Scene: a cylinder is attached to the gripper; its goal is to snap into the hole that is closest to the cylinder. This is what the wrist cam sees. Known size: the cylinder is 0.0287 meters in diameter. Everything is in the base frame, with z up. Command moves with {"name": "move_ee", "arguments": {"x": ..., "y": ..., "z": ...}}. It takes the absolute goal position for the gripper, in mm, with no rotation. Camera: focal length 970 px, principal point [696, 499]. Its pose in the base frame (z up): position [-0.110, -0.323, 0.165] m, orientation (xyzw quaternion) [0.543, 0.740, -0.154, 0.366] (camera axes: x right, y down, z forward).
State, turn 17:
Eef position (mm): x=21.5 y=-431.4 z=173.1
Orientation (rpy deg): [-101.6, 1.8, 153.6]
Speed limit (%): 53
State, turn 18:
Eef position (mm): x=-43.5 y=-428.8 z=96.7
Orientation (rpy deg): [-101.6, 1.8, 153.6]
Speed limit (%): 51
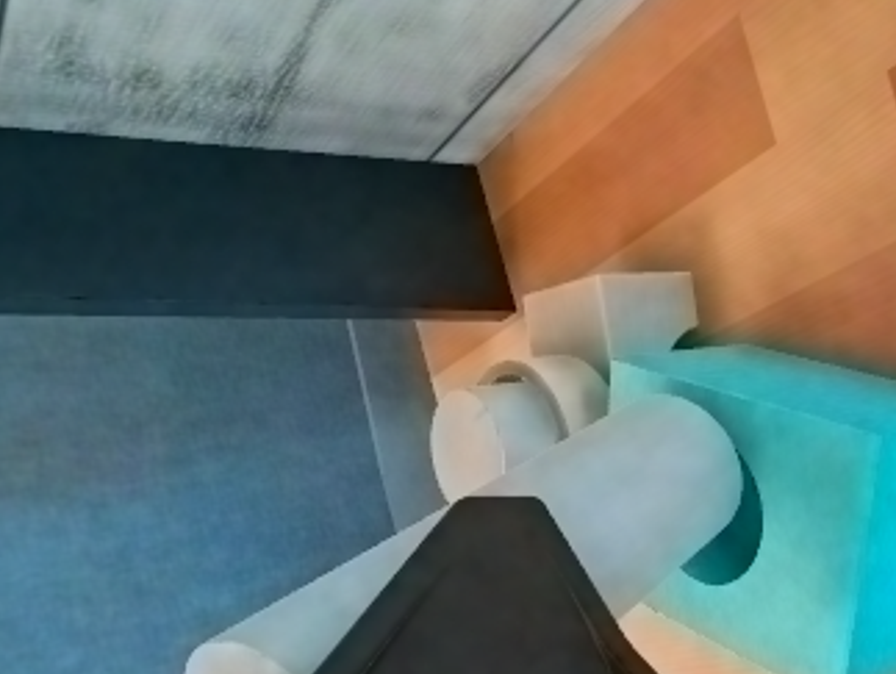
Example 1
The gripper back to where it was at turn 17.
{"name": "move_ee", "arguments": {"x": 21.5, "y": -431.4, "z": 173.1}}
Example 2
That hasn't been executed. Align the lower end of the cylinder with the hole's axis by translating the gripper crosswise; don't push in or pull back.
{"name": "move_ee", "arguments": {"x": -36.2, "y": -424.4, "z": 96.7}}
